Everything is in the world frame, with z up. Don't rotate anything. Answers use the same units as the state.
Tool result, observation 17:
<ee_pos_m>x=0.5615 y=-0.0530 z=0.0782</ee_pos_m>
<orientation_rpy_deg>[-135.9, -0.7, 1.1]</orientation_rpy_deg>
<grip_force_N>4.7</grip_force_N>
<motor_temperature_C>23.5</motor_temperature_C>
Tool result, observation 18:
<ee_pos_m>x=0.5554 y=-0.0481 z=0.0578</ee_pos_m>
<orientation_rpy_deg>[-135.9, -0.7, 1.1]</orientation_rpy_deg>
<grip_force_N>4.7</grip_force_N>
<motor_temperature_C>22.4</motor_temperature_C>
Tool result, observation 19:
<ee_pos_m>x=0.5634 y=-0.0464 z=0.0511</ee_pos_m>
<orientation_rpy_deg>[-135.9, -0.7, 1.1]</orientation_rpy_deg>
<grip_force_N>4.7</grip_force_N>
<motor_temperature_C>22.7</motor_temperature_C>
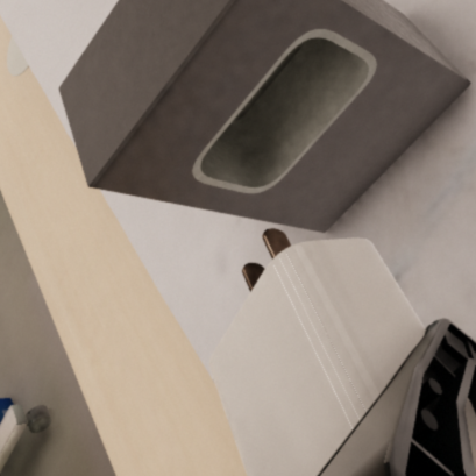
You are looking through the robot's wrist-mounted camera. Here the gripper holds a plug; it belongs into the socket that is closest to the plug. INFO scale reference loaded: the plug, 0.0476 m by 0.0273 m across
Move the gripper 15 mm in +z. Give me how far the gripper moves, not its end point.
x=0.0000 y=0.0000 z=0.0150
